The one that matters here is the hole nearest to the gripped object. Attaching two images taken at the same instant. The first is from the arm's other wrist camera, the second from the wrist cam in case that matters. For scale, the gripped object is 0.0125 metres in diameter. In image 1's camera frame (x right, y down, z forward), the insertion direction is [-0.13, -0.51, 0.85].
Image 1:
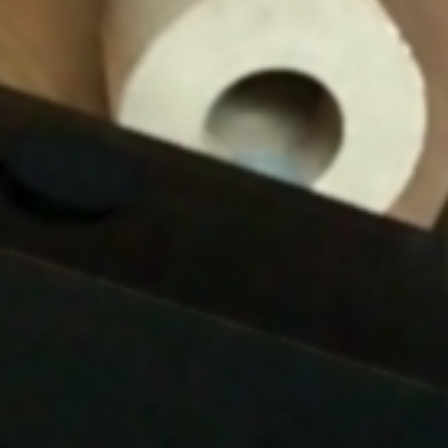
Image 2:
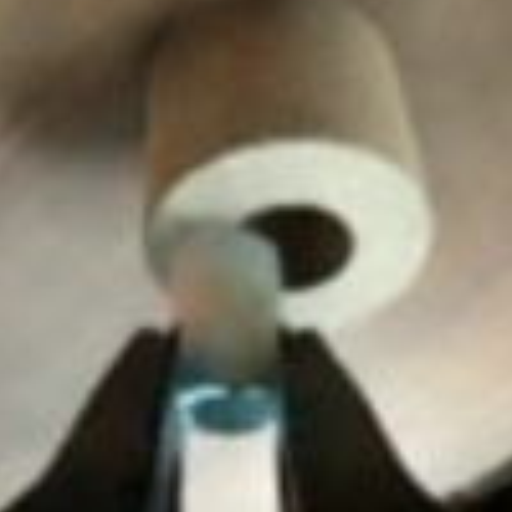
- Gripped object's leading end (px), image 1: [252, 197]
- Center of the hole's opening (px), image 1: [273, 134]
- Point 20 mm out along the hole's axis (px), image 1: [306, 226]
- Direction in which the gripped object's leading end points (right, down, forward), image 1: [-0.23, -0.53, 0.81]
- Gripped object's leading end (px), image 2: [225, 257]
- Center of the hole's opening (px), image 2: [289, 250]
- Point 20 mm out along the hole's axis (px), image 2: [302, 390]
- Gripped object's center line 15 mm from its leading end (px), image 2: [228, 369]
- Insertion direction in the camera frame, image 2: [-0.03, -0.61, 0.79]
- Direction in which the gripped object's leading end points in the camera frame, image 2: [-0.03, -0.69, 0.72]
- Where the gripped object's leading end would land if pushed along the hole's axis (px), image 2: [224, 252]
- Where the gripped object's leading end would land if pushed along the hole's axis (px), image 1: [250, 193]

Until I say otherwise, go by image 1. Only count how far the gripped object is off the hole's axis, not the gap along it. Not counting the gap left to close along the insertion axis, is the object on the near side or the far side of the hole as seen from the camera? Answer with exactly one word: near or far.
far

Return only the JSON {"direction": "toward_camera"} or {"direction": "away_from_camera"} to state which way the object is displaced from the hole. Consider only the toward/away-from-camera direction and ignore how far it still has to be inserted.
{"direction": "away_from_camera"}

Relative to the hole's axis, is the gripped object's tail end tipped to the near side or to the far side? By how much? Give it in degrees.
4° to the far side

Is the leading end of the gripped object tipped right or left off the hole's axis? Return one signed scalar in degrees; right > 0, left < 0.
-5

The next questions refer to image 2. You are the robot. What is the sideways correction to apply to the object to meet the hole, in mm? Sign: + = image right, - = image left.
+7.6 mm

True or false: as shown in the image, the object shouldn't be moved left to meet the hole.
True
